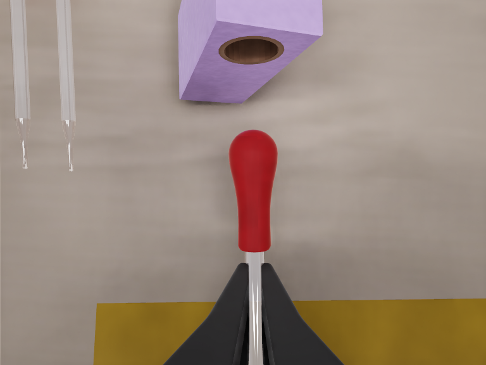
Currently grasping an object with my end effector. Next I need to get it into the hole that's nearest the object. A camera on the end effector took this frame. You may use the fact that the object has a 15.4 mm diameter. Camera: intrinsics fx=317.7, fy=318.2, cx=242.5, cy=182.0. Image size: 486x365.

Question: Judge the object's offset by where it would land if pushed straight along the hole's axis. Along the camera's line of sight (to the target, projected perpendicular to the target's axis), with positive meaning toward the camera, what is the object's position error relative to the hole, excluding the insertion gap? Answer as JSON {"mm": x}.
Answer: {"mm": -4.7}
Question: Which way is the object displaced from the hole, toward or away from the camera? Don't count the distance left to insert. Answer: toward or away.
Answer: away
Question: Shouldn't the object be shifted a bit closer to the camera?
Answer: Yes
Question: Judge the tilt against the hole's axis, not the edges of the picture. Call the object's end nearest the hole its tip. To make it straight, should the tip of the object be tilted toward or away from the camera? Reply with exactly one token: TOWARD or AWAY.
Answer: AWAY
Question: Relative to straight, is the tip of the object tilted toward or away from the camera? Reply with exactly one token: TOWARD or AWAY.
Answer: TOWARD
